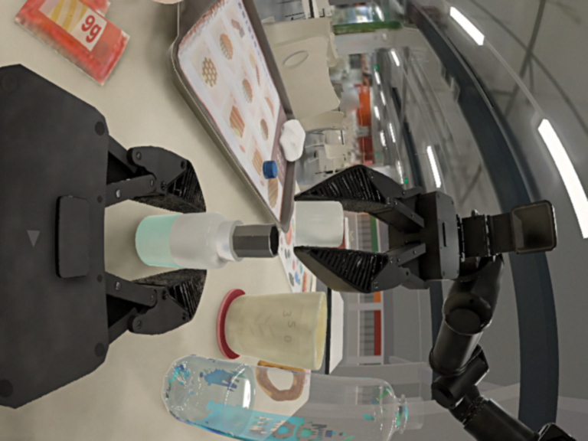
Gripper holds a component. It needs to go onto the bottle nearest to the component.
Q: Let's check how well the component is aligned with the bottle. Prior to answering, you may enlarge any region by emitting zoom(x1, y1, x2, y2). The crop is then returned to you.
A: zoom(240, 190, 350, 300)
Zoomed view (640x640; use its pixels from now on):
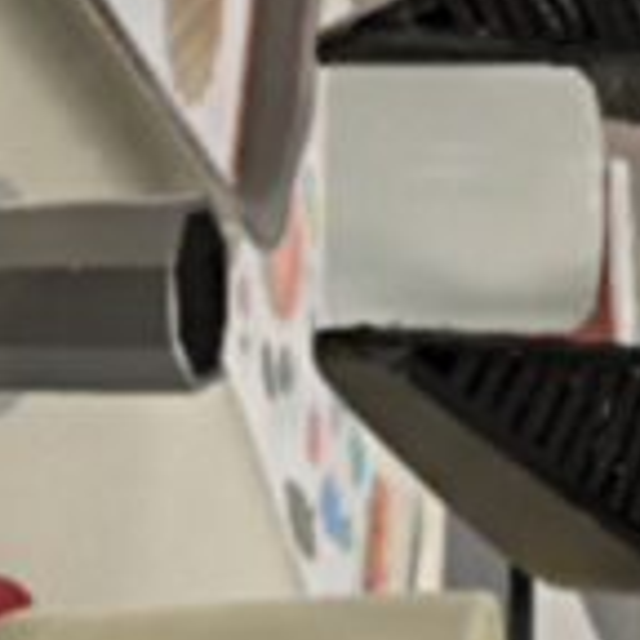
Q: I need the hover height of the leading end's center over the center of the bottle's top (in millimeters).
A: 15 mm
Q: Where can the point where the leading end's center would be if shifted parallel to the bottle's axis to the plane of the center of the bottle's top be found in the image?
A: (190, 202)
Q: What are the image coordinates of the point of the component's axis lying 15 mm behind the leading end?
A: (475, 198)
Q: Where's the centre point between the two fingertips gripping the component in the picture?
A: (328, 187)
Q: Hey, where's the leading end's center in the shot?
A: (327, 198)
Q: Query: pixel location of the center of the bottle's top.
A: (202, 294)
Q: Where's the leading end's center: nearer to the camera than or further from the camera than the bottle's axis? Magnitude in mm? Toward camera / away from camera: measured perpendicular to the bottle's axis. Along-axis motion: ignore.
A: nearer, 3 mm
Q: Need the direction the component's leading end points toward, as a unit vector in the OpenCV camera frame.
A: [-1.00, 0.00, 0.03]
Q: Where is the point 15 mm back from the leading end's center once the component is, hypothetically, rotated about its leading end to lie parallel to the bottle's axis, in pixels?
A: (474, 193)
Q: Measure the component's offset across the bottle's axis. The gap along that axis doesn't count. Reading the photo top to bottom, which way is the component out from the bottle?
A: Toward the top
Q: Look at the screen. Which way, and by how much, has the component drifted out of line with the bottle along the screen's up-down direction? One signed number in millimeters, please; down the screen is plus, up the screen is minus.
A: -10 mm
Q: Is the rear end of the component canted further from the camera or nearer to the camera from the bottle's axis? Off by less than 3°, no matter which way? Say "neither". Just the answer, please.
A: further
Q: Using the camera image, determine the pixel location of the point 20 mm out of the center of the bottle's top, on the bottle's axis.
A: (387, 290)
